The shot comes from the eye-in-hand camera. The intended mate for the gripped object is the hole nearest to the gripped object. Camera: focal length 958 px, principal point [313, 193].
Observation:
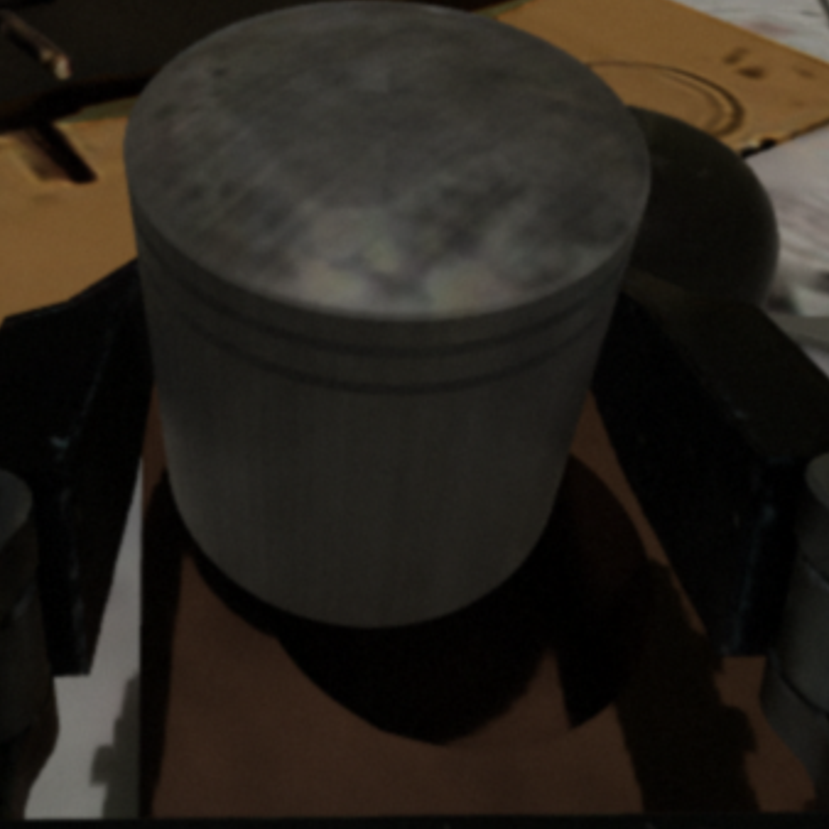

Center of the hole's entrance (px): [449, 546]
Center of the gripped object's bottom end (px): [361, 437]
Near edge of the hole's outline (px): [435, 747]
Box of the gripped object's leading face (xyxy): [167, 297, 556, 626]
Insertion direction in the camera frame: [-0.03, 0.85, 0.53]
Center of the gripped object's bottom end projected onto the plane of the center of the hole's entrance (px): [356, 496]
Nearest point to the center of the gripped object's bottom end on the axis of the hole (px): [459, 486]

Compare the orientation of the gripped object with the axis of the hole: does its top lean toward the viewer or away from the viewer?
Toward

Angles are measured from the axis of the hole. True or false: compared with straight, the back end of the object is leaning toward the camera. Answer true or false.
true

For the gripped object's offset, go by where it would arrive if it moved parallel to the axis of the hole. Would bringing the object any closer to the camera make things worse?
No

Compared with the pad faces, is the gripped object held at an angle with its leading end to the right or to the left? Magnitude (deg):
Left, 0.3°
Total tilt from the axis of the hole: 7.8°
